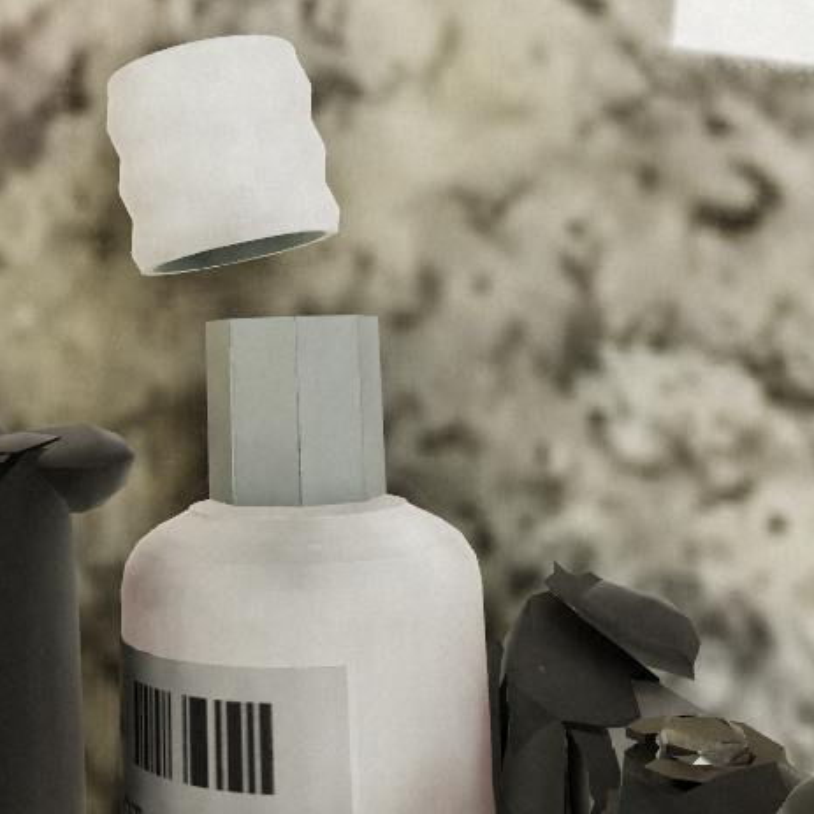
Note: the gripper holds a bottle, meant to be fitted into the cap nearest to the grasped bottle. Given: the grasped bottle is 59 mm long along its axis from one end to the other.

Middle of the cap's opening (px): (240, 252)
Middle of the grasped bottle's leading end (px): (291, 319)
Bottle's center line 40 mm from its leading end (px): (307, 777)
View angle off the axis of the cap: 84.1°
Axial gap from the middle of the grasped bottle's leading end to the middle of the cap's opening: 7.6 mm
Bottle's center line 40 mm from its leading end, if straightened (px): (389, 768)
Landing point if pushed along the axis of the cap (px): (274, 240)
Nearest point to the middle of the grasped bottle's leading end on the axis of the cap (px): (256, 328)
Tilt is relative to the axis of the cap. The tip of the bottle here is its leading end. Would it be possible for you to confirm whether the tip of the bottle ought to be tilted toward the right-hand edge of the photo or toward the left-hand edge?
It ought to be tilted toward the left-hand edge.
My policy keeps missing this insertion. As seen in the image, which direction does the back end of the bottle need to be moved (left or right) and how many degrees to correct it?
Right, 10.4 degrees
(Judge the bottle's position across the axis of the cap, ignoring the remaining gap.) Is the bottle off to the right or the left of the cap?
It's off to the right.
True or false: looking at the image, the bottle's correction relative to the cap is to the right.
False
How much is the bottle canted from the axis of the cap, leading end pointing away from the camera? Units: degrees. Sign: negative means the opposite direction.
-0.6
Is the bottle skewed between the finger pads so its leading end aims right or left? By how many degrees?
Right, 0.5°
